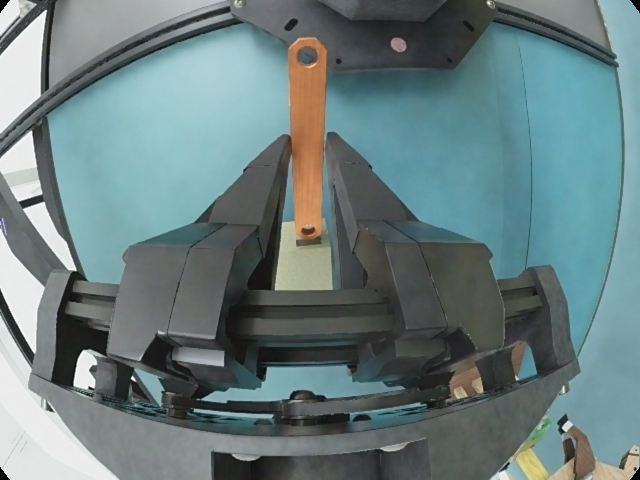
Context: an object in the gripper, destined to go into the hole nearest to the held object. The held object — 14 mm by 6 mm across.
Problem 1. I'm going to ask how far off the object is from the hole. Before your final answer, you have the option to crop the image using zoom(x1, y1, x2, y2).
zoom(220, 150, 350, 280)
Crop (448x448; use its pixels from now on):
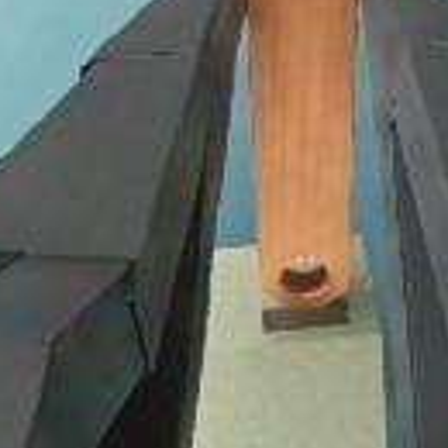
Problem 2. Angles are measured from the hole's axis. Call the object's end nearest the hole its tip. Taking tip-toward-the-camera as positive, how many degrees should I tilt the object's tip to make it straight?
11 degrees
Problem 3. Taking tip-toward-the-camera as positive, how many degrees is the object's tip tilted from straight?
-11 degrees
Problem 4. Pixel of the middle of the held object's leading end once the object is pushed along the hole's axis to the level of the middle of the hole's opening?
(305, 307)
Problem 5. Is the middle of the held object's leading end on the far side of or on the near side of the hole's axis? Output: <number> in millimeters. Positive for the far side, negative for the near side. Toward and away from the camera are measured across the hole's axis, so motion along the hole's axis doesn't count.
3
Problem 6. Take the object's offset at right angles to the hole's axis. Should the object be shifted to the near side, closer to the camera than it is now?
Yes
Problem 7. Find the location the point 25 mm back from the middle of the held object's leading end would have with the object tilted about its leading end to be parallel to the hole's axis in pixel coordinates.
(290, 163)
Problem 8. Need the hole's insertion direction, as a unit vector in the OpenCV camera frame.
[0.06, 0.80, 0.60]
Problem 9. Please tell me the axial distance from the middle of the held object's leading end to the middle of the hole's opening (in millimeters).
2
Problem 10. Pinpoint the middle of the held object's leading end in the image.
(304, 295)
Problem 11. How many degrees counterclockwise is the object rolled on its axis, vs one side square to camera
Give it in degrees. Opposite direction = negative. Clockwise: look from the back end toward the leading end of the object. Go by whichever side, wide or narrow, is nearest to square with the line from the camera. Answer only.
1
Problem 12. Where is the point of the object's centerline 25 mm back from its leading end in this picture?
(303, 179)
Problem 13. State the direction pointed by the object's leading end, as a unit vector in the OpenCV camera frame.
[-0.02, 0.67, 0.74]
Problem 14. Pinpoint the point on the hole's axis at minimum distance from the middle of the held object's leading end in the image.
(304, 304)
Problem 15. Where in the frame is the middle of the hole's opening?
(306, 316)
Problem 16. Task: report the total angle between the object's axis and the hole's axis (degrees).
11
